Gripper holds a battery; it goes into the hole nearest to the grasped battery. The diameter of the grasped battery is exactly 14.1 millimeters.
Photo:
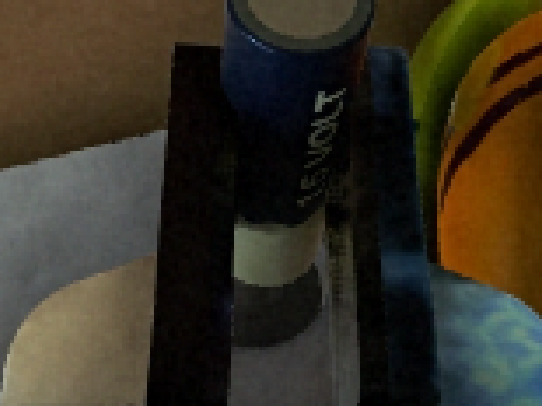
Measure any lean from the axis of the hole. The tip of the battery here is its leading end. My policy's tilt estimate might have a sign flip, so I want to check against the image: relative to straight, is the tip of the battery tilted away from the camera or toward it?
The tip is tilted toward the camera.
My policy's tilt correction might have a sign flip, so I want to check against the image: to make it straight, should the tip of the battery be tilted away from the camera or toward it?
The tip should be tilted away from the camera.
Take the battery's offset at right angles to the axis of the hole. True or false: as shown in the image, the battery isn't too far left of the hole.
True
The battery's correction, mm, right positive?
-0.8 mm
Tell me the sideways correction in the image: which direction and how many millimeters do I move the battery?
Left, 0.8 mm
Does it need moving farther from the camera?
No.
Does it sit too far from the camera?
Yes.
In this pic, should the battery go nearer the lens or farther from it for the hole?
Nearer
